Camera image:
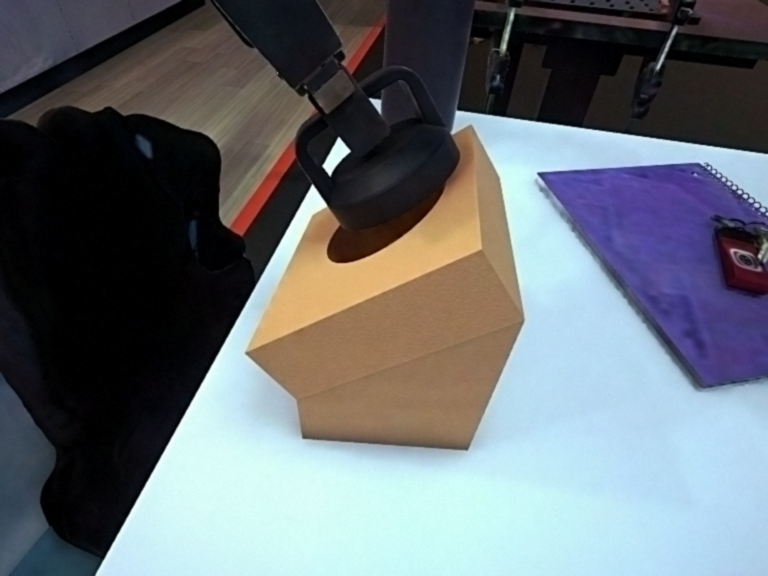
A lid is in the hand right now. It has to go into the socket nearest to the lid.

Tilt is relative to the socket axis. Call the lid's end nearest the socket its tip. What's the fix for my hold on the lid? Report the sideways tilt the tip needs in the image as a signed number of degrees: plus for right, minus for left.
2°
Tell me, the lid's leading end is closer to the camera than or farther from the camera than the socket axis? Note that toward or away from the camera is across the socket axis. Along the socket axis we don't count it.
Farther
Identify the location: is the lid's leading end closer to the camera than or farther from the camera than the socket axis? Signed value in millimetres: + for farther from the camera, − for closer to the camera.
10.3
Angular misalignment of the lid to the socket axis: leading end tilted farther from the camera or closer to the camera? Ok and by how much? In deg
Farther, 1°
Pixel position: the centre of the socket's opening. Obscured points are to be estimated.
(383, 214)
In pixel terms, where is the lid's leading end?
(397, 186)
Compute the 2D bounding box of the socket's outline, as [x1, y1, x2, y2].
[326, 169, 446, 263]
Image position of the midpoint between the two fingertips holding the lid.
(371, 138)
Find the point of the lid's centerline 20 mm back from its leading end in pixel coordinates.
(378, 155)
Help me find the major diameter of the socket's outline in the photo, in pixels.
143 px
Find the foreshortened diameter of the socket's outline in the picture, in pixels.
51 px
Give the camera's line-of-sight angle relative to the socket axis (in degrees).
69°
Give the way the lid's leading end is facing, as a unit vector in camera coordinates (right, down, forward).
[0.51, 0.70, 0.49]
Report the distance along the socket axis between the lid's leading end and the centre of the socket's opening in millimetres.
4.5 mm
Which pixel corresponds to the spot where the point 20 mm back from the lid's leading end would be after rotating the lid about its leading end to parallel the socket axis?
(377, 156)
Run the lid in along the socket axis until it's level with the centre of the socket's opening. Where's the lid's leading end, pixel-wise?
(401, 192)
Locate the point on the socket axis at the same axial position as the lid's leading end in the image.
(379, 207)
